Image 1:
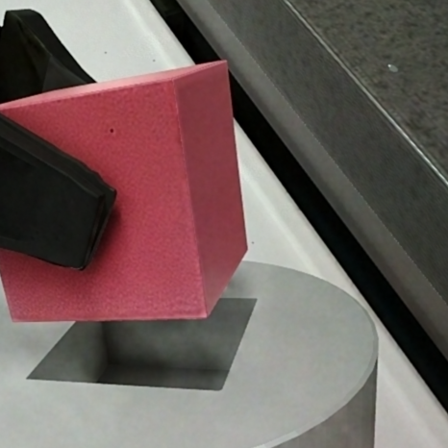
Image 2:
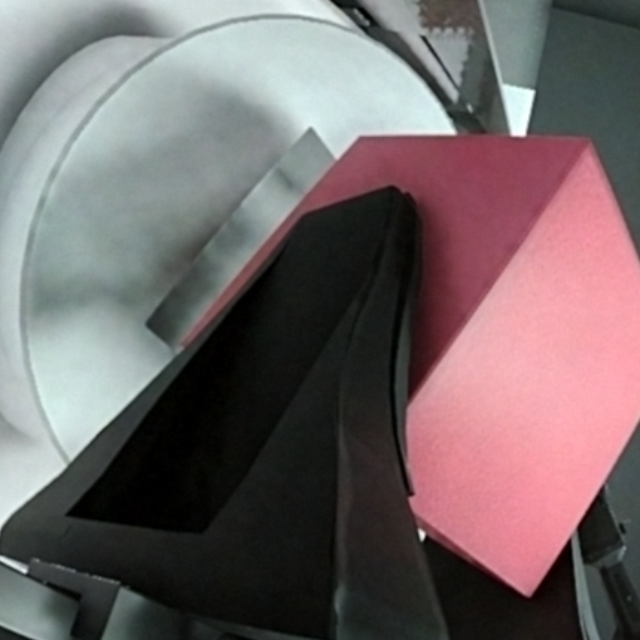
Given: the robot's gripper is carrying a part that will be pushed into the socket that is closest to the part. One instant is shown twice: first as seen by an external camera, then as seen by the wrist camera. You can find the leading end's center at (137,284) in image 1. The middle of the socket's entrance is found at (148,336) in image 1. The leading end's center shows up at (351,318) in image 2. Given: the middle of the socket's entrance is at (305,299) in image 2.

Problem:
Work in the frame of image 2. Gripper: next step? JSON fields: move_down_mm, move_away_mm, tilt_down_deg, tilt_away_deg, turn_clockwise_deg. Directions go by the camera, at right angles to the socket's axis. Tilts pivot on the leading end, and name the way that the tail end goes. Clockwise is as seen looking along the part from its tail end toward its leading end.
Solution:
{"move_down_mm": -1.1, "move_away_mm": 0.0, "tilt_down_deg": -1, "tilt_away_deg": 4, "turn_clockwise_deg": 0}
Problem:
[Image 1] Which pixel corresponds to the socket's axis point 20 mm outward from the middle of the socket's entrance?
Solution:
(140,280)
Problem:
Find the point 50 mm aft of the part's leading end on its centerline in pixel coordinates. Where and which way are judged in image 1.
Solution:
(110,121)
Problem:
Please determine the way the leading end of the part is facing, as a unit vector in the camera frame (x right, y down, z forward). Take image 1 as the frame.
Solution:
[0.17, 0.90, 0.39]
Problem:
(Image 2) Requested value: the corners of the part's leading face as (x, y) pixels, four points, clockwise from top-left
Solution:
(358,133), (477,299), (346,481), (178,345)
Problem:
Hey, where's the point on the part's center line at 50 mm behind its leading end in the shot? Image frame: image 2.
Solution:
(519,377)
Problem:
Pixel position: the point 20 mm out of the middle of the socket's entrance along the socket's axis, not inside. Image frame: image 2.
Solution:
(356,315)
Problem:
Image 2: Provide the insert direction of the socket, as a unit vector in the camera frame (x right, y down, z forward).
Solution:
[-0.68, -0.22, 0.70]
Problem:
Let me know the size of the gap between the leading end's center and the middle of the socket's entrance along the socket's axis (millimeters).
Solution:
18.8 mm
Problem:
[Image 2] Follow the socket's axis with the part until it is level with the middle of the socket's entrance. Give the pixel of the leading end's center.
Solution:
(304,303)
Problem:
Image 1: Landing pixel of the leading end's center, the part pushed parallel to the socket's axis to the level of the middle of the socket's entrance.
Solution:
(145,336)
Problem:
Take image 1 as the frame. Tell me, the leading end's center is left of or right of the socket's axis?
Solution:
left
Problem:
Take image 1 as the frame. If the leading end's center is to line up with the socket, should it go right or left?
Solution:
right
